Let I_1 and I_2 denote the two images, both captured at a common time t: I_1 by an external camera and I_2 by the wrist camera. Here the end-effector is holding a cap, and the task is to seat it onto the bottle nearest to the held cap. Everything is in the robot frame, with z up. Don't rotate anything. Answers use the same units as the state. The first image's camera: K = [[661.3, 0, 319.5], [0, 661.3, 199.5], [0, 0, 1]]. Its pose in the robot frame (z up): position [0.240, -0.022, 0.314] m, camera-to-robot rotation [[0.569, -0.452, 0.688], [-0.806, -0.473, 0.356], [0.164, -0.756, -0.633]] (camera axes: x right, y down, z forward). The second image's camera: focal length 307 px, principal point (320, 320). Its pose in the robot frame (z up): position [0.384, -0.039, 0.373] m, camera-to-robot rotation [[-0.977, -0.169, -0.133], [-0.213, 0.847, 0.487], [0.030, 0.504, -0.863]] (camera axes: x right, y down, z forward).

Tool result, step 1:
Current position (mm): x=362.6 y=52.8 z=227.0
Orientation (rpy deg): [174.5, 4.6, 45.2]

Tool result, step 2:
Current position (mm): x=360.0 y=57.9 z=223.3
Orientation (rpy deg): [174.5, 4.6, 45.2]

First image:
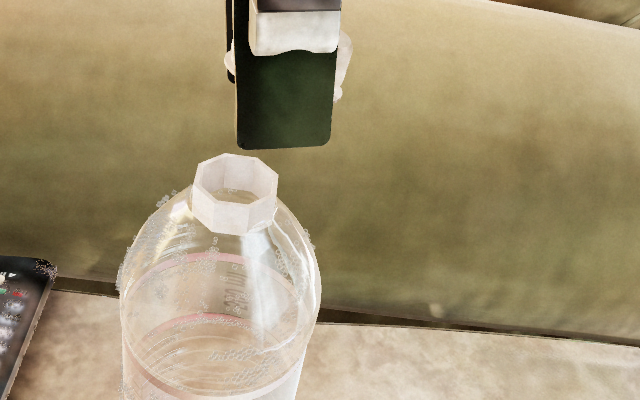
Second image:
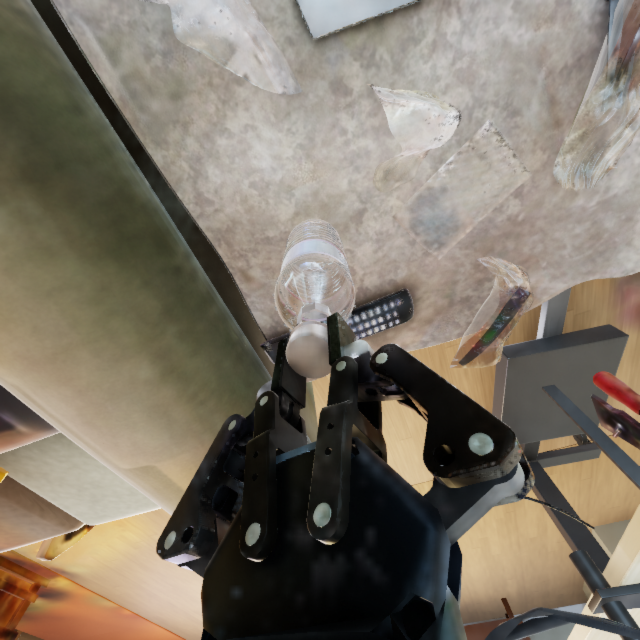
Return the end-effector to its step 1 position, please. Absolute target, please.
x=362.6 y=52.8 z=227.0
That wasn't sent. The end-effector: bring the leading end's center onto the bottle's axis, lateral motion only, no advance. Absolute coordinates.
x=357.3 y=66.6 z=223.3
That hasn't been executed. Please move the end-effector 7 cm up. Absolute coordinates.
x=360.0 y=57.9 z=293.3
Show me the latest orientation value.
[174.5, 4.6, 45.2]
